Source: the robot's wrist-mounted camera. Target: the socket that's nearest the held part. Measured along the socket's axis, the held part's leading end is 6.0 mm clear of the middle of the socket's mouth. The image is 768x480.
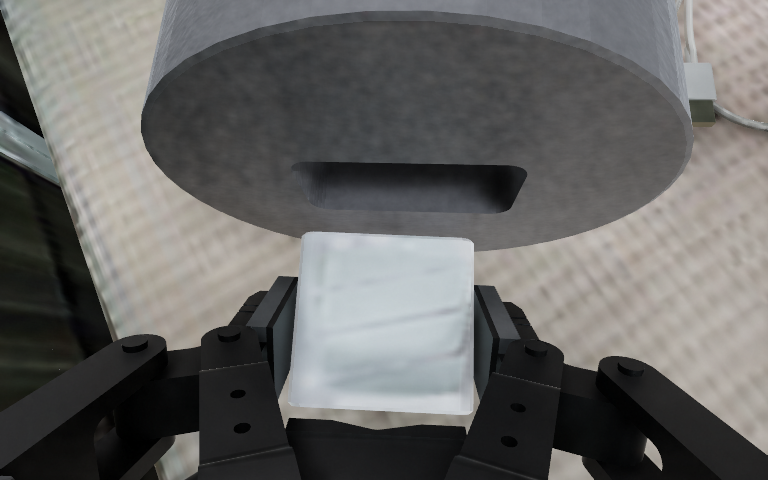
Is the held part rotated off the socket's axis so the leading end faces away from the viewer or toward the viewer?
toward
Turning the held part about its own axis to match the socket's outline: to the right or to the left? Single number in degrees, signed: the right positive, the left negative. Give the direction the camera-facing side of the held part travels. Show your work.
Across its leading end, its midline runs from [306, 240] to [469, 247]
Matched to the socket, that would run from [307, 241] to [469, 245]
So it's rolled about 4° to the right
Final answer: -4
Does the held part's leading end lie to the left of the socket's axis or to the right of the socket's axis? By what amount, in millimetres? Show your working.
Leading end at [387, 243], socket at [407, 190]
Gap along the axis ≈ 6.0 mm
Pushed straight in, it lands at [388, 225]
Its miss has a component of 17.1 px to the left
Scale that way ≈ 3.41 px/mm
Offset = 17.1 / 3.41 = 5.0 mm
Final answer: 5.0 mm left
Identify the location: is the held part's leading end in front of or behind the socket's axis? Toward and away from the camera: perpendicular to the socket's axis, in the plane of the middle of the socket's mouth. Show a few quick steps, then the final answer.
Leading end at [387, 243], socket at [407, 190]
Gap along the axis ≈ 6.0 mm
Pushed straight in, it lands at [388, 225]
Its miss has a component of 35.9 px away from the viewer
Scale that way ≈ 1.17 px/mm
Offset = 35.9 / 1.17 = 30.7 mm
Final answer: behind
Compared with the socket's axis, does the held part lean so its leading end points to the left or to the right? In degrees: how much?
0°
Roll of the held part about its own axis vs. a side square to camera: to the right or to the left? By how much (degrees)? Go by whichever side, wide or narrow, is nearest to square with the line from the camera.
1° left
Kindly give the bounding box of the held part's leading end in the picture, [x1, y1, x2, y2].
[299, 229, 476, 255]
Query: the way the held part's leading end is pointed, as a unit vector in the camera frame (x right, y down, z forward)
[0.05, -0.97, 0.23]
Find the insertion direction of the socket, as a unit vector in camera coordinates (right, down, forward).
[0.05, -0.96, 0.28]
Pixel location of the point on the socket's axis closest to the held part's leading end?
[406, 211]
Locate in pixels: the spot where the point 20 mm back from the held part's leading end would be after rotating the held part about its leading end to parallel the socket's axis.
[384, 305]
